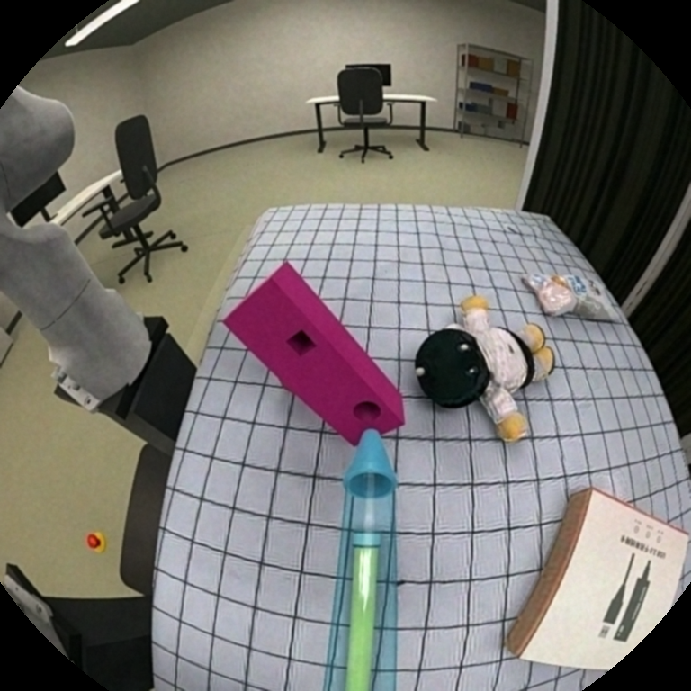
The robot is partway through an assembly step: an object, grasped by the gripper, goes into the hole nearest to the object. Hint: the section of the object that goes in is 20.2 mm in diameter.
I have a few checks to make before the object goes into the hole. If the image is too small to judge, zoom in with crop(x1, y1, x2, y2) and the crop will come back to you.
crop(280, 370, 430, 520)
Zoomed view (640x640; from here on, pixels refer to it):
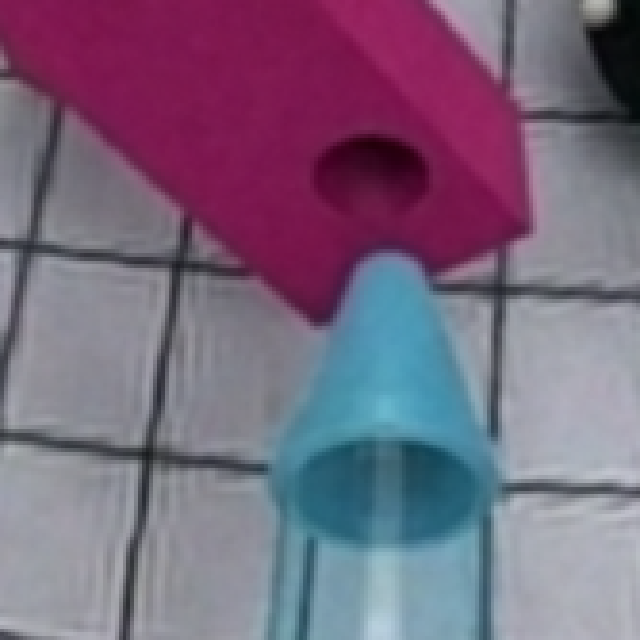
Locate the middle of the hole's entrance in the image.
(371, 178)
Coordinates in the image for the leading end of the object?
(389, 273)
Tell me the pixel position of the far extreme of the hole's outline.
(370, 218)
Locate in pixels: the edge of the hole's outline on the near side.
(371, 135)
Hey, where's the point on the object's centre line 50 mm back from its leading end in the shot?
(384, 516)
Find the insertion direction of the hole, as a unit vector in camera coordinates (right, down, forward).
[0.08, -0.52, 0.85]
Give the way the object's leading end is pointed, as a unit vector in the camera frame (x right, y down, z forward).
[0.08, -0.44, 0.89]
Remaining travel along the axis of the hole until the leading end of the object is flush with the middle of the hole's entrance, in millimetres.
19.4 mm
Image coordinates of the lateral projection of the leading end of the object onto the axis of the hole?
(368, 259)
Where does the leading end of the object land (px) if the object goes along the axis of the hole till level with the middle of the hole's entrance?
(390, 192)
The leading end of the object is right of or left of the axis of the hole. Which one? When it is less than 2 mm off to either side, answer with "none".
right
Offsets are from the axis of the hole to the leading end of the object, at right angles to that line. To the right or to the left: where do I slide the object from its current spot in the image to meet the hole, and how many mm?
To the left, 3.4 mm
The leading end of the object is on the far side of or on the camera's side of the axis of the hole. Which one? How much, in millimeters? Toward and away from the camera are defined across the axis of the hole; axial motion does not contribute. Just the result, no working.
far side, 3.4 mm
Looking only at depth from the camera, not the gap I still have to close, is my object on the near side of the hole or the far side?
It's on the far side.
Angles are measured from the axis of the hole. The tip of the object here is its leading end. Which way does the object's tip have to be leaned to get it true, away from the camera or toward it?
Toward
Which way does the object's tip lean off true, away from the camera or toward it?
Away
